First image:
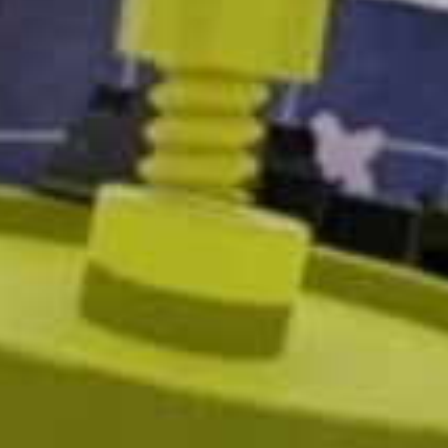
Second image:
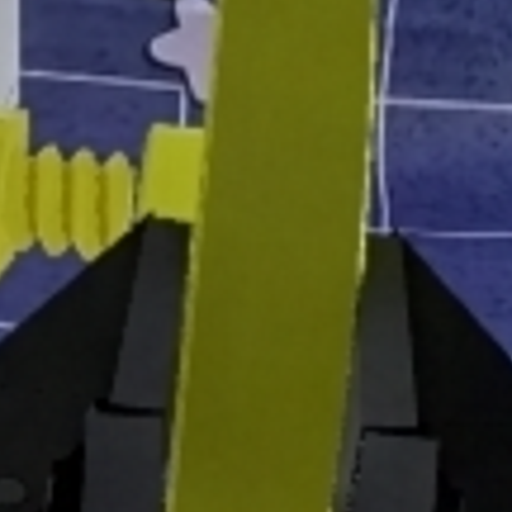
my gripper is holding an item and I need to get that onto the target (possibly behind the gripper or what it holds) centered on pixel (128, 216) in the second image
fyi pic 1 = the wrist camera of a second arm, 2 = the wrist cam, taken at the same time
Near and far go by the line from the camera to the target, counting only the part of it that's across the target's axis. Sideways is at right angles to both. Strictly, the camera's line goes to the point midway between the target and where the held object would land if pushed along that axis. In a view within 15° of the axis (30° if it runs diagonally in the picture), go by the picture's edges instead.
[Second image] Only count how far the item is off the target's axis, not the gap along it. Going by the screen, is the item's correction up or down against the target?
The correction is up on the screen.
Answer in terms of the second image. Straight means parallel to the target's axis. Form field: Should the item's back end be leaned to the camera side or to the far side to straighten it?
The back end should be leaned 2° to the far side.
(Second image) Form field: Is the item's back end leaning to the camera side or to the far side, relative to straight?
The back end leans 2° to the camera side.
